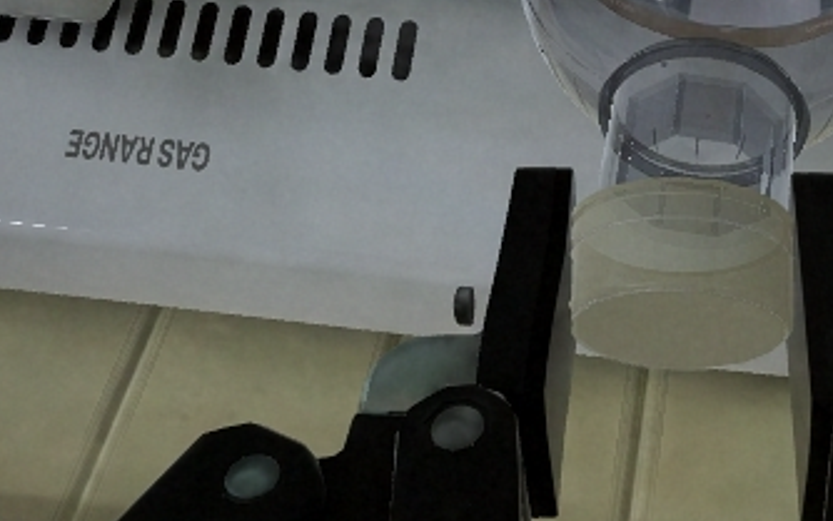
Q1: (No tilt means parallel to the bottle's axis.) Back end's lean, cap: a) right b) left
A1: a
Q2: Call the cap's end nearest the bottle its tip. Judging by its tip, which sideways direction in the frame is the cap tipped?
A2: Left
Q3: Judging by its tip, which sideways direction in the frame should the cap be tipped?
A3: Right
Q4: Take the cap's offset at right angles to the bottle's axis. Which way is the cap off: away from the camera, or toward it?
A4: toward
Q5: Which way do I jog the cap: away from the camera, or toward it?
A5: away
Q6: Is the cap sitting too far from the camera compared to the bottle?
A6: No
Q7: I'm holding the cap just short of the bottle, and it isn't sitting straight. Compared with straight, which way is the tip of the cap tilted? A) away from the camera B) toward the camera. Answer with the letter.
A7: B
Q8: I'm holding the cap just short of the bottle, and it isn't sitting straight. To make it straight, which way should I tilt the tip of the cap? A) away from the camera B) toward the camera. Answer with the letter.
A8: A
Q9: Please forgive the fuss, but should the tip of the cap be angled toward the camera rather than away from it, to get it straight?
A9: No
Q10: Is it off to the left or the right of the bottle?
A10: left
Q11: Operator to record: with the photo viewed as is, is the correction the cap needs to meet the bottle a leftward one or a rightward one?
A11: Rightward
